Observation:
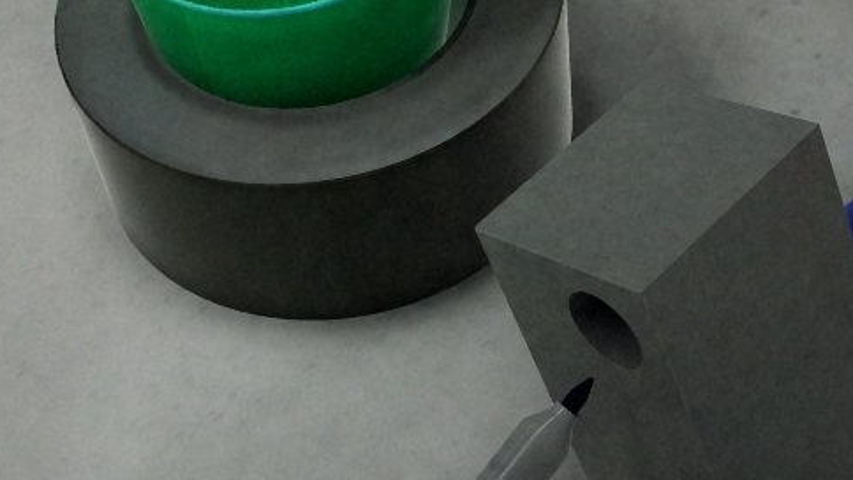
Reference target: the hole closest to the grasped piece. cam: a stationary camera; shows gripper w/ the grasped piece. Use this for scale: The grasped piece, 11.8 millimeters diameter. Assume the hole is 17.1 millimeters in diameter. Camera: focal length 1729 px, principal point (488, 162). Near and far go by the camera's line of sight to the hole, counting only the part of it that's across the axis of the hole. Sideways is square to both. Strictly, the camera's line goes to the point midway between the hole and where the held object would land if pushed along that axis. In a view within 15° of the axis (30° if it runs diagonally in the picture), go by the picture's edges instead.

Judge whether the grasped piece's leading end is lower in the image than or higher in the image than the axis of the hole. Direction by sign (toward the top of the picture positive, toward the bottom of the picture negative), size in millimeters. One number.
-4.4

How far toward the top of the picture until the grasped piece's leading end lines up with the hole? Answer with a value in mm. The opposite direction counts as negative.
4.4

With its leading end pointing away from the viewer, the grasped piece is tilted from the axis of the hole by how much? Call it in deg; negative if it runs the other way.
-32

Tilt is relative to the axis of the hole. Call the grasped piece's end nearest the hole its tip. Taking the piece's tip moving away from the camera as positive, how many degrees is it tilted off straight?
-32°

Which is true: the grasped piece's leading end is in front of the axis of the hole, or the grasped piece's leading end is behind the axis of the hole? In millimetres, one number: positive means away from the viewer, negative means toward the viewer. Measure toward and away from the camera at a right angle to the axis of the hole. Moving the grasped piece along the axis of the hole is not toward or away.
7.9

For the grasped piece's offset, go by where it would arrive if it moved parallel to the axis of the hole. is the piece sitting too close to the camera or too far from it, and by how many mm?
too far from the camera, 7.9 mm

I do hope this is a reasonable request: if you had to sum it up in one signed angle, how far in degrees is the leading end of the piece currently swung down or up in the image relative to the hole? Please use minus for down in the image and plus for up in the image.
+8°

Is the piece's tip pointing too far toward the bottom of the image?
No

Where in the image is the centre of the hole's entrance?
(605, 330)

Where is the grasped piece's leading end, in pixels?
(592, 377)

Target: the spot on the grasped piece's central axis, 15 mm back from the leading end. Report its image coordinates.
(540, 443)

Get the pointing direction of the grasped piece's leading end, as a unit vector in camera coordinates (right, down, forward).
[0.61, -0.79, -0.09]

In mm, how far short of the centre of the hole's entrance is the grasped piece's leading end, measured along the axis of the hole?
4.4 mm

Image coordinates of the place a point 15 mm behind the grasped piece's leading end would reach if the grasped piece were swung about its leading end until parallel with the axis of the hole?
(535, 433)

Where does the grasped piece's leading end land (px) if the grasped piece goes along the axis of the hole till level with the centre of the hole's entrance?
(609, 361)
